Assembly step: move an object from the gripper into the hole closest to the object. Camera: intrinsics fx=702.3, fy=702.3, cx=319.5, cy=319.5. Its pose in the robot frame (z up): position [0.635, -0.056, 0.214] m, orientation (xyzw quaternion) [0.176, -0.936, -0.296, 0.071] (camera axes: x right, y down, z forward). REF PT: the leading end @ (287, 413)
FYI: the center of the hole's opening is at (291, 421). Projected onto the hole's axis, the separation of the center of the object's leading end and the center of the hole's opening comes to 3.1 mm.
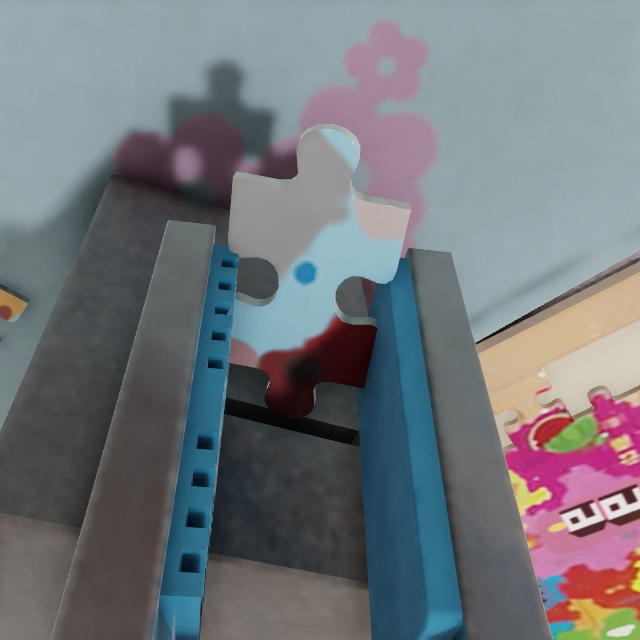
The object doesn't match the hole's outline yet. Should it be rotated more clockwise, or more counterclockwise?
It should be rotated more counterclockwise.

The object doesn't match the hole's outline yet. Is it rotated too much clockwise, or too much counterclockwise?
It's rotated too much clockwise.

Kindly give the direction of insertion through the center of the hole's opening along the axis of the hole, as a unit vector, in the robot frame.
[0.00, 1.00, 0.00]

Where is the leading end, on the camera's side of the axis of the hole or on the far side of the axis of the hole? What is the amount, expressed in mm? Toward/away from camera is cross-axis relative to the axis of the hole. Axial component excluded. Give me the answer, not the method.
2.4 mm to the camera's side

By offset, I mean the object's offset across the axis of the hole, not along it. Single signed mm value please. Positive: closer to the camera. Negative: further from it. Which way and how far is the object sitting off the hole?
2.4

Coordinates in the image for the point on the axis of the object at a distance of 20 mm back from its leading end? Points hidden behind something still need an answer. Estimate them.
(306, 294)

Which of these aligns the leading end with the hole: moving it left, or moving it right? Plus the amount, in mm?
1.0 mm right

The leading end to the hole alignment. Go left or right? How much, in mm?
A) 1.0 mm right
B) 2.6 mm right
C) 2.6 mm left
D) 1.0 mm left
A

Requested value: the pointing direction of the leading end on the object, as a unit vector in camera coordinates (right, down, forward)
[-0.14, 0.83, 0.54]

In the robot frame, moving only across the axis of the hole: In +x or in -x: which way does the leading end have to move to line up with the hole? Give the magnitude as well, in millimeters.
1.7 mm -x

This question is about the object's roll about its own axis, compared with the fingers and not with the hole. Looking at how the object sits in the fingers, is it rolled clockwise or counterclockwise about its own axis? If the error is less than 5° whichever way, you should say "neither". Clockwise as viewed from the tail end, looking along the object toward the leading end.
clockwise

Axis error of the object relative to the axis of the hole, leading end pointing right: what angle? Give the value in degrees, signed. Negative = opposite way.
13.6

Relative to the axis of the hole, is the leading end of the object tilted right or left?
right

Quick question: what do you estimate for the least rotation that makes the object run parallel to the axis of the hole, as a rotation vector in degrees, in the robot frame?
[-2, 0, -14]

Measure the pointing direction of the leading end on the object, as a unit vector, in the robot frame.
[-0.23, 0.97, 0.03]

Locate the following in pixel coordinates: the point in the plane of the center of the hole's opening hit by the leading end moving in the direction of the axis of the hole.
(280, 428)
